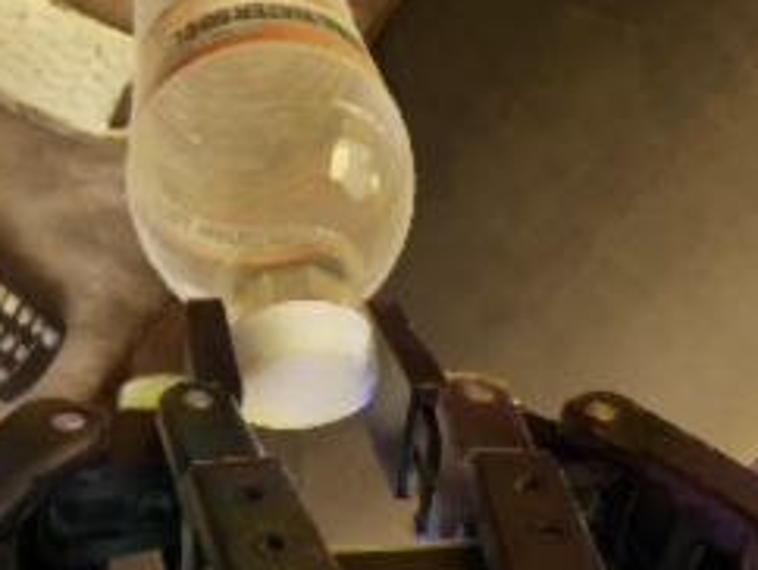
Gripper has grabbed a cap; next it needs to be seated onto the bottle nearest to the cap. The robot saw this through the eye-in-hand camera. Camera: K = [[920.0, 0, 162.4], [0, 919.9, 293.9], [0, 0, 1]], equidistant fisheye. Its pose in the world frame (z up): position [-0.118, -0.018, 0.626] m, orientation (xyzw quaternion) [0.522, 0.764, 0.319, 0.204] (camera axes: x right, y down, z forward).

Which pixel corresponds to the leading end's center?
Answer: [296, 344]
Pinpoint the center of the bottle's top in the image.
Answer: [297, 335]
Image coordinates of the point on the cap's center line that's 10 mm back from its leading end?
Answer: [301, 391]
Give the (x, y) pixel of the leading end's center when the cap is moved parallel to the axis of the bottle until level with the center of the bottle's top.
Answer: [293, 329]
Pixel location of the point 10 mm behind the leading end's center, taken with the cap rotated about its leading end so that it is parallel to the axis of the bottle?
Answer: [302, 385]
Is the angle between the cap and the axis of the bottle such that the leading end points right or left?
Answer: Right
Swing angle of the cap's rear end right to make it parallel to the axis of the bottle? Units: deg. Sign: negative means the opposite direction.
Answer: 2
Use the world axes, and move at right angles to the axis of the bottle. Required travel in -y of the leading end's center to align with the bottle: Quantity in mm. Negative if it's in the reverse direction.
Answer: -1
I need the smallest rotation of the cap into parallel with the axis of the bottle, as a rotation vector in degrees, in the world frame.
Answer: [4, -10, 0]
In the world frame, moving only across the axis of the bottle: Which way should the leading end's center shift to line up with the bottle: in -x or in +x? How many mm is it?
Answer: +x, 1 mm
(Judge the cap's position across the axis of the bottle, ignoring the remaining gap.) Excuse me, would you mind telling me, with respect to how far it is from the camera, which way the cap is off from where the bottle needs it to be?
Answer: Too near the camera
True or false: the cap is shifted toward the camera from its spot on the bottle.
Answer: True
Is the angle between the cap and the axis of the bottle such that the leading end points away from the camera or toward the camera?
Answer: Toward
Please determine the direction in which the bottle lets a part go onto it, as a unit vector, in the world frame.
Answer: [0.00, 0.00, -1.00]
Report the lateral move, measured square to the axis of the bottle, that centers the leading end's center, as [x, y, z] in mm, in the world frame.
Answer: [1.0, 1.4, 0.0]
